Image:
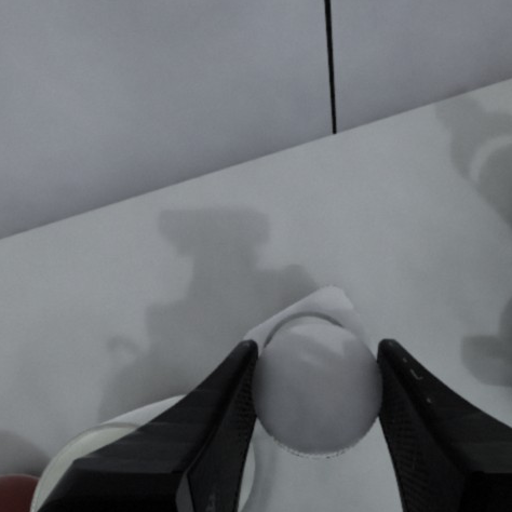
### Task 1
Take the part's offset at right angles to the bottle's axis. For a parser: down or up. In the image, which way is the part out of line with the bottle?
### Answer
down

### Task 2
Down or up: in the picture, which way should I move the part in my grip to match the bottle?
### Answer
up

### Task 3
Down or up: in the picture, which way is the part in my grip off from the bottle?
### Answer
down

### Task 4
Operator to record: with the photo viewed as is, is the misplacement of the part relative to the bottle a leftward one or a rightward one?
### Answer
Rightward

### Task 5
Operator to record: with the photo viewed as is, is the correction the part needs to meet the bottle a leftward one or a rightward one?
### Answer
Leftward

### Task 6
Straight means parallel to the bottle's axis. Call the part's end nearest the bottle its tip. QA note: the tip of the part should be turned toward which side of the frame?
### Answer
Right

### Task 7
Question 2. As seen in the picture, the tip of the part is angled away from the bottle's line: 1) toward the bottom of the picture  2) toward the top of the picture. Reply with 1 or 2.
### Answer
1
